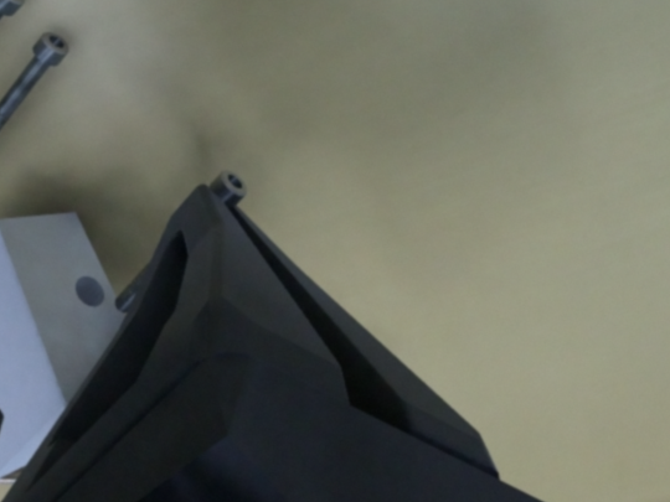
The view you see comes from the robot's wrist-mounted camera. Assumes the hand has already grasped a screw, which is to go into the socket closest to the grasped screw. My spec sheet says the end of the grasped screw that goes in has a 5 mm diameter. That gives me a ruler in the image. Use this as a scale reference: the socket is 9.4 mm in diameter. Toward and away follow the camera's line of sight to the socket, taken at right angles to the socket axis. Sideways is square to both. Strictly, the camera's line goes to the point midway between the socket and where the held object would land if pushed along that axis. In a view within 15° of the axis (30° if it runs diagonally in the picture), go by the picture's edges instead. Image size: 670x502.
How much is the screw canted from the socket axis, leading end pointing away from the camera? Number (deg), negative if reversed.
-1
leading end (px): (121, 305)
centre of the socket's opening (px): (89, 291)
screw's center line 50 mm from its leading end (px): (230, 186)
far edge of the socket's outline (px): (98, 282)
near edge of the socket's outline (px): (80, 300)
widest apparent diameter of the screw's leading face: 18 px
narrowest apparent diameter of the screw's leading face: 13 px
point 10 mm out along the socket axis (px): (108, 269)
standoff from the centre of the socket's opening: 3 mm
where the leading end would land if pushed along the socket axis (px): (114, 313)
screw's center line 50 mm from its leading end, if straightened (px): (231, 188)
